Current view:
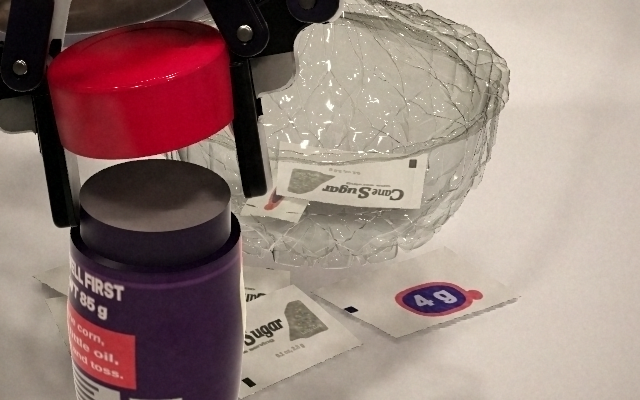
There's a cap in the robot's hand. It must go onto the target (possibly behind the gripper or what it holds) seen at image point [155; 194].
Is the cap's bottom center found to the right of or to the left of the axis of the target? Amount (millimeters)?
1.1 mm left
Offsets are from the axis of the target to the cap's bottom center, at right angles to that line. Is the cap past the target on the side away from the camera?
Yes
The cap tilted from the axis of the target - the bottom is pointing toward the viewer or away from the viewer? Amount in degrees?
5° toward
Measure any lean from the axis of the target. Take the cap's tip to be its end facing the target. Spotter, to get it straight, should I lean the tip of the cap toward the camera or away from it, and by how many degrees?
Away from the camera, 5°
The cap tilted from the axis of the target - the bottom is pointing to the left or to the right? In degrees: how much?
10° right
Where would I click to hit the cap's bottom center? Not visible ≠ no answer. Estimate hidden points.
(149, 121)
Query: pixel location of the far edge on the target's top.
(154, 158)
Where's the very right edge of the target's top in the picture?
(231, 193)
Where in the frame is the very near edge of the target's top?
(155, 231)
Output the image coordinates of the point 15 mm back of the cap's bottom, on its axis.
(139, 71)
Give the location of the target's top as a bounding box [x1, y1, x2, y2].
[80, 159, 230, 231]
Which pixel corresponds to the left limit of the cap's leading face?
(59, 137)
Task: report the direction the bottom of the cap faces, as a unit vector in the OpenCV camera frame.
[0.16, 0.90, 0.40]
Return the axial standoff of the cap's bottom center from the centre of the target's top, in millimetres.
19.7
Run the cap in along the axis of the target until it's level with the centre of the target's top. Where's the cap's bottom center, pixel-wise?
(150, 184)
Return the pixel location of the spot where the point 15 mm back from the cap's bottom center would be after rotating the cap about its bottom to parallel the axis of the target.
(148, 72)
